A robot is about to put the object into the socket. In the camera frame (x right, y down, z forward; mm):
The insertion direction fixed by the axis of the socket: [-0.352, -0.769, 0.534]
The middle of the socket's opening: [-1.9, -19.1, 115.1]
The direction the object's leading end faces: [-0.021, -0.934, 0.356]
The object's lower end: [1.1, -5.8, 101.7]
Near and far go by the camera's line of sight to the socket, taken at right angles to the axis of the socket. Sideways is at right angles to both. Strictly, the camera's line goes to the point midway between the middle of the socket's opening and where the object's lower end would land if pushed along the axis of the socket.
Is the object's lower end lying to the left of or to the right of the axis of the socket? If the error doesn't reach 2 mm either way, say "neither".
Left
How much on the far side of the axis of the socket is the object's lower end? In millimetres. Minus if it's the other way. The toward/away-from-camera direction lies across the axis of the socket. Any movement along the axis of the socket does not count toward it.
-4.4
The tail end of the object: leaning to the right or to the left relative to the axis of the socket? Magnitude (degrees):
22.2 degrees left
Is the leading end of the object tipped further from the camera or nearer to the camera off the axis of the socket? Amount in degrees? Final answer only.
8.5 degrees nearer
